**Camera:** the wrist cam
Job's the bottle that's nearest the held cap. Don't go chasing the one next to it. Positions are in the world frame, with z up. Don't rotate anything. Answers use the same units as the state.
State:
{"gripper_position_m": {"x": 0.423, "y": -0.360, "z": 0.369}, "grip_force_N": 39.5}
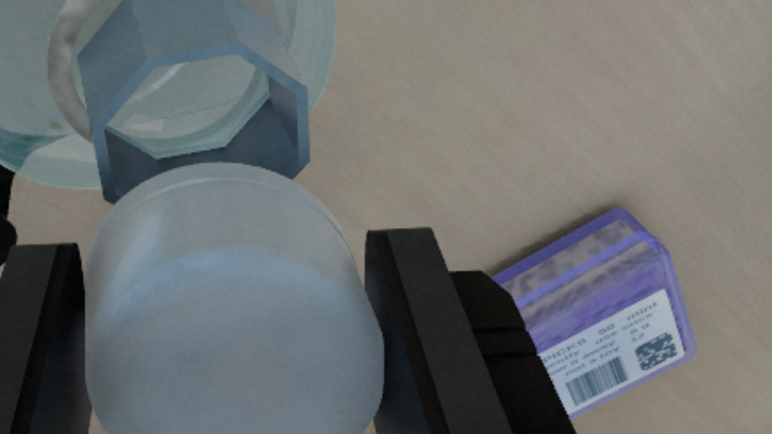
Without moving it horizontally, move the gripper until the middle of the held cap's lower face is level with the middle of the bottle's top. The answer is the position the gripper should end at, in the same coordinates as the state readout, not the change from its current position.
{"x": 0.423, "y": -0.360, "z": 0.360}
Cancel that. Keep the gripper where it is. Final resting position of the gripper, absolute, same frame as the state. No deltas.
{"x": 0.423, "y": -0.360, "z": 0.369}
